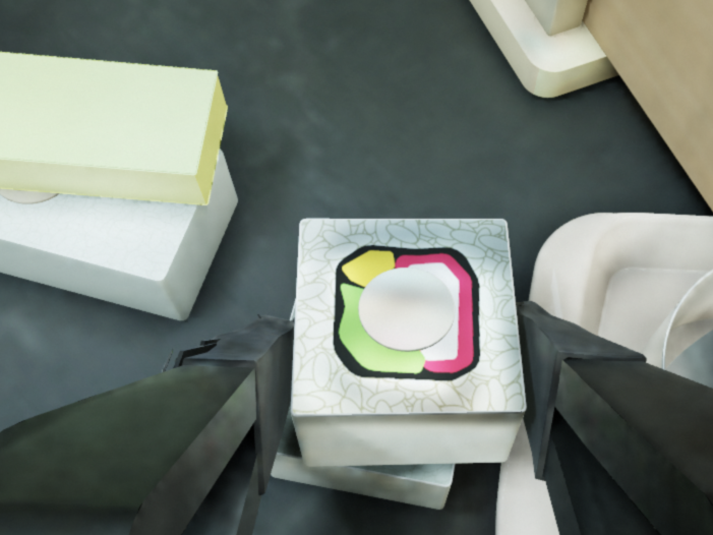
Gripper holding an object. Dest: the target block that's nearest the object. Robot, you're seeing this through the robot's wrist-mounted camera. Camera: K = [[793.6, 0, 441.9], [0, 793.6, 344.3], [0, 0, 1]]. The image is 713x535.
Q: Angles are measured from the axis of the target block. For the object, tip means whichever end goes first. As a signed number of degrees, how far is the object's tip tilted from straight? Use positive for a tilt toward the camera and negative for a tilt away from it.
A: +6°
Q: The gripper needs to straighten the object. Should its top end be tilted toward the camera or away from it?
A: toward
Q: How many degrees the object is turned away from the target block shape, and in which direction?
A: 13° counterclockwise
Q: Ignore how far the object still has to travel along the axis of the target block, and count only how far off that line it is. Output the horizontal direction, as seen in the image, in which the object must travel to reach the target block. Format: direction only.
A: left
